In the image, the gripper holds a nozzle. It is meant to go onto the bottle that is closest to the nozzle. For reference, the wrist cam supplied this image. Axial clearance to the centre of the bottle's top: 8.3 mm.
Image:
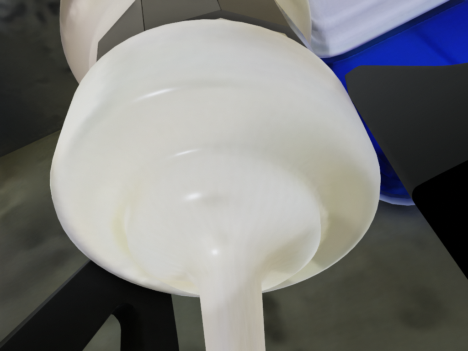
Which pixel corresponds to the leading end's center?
(218, 154)
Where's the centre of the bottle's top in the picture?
(215, 126)
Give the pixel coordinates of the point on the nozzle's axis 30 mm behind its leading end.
(231, 289)
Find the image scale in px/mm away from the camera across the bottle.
3.5
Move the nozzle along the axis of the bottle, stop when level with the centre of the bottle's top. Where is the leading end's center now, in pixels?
(211, 126)
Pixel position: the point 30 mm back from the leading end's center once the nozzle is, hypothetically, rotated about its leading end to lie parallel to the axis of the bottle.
(255, 295)
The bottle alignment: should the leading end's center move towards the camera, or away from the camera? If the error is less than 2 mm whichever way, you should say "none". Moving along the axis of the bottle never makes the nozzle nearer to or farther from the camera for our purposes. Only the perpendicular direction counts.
none
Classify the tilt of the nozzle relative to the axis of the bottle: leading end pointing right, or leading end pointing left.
right
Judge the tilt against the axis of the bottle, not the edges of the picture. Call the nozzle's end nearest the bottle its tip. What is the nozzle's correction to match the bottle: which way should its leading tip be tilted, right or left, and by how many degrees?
Left, 6 degrees
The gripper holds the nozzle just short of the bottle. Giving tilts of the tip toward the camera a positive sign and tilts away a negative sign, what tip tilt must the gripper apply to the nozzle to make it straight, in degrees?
+7°
